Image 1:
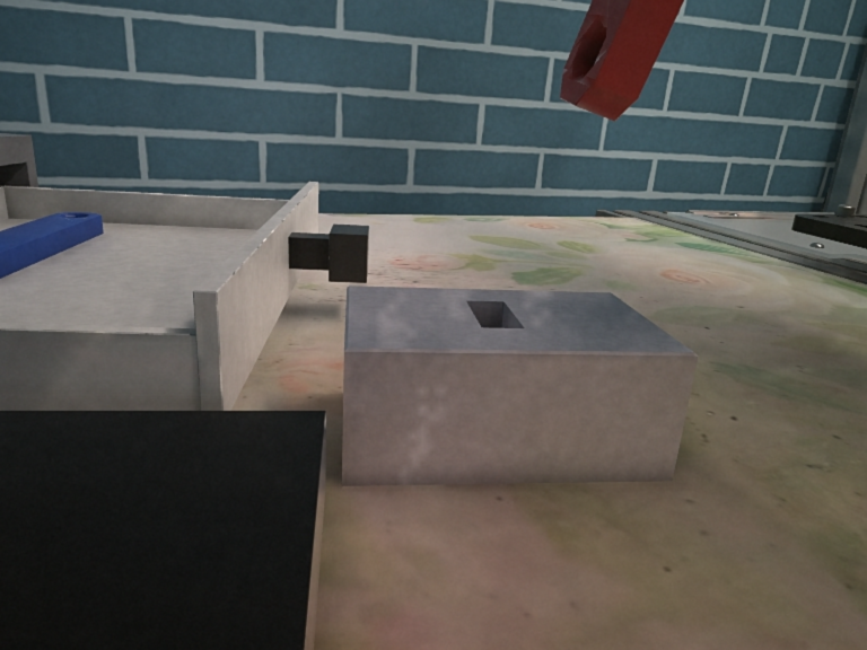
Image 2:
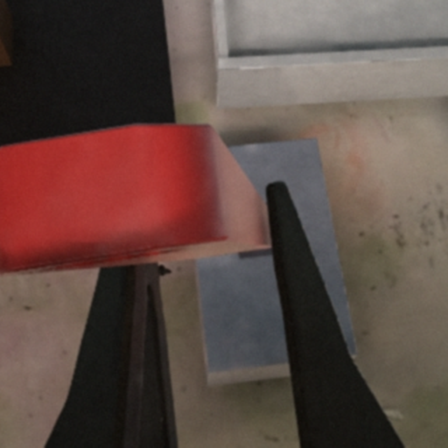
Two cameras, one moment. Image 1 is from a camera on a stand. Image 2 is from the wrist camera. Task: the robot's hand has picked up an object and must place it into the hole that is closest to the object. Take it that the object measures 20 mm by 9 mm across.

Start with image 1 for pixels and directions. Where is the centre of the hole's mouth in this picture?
[493, 313]
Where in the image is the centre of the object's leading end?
[586, 109]
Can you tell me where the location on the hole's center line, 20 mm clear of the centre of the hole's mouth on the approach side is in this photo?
[501, 230]
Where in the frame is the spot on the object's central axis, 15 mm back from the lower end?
[621, 30]
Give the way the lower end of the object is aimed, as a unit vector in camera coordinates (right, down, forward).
[-0.34, 0.85, 0.41]
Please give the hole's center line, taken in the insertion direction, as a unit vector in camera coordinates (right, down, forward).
[-0.06, 0.95, 0.32]
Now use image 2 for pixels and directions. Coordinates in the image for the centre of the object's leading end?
[237, 235]
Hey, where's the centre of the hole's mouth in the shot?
[268, 240]
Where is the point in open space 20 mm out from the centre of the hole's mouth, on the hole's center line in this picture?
[273, 221]
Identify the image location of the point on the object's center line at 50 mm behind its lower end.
[219, 231]
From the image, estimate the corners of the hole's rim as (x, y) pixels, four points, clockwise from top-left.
[235, 229], [297, 222], [302, 251], [238, 258]
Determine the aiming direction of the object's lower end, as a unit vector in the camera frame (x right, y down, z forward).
[0.09, 0.17, 0.98]
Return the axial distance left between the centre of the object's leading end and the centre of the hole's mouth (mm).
47 mm
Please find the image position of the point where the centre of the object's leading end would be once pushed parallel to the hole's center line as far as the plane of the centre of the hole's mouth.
[231, 279]
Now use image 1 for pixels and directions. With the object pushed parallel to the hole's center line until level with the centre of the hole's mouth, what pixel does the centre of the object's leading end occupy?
[557, 333]
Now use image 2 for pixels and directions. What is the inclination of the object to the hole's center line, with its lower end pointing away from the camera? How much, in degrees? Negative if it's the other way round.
17
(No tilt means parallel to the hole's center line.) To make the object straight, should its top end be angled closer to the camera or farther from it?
It should be angled farther from the camera.
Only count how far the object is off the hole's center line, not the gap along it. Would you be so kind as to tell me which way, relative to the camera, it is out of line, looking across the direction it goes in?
Toward the camera
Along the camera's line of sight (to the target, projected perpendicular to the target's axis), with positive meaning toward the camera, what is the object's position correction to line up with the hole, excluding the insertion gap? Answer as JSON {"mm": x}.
{"mm": -15}
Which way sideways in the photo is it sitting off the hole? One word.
left
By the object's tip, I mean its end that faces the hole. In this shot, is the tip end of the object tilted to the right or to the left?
It's tilted to the right.
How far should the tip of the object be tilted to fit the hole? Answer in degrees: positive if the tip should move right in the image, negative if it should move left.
-3°
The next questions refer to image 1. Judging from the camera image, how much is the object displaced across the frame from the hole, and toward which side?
15 mm toward the right
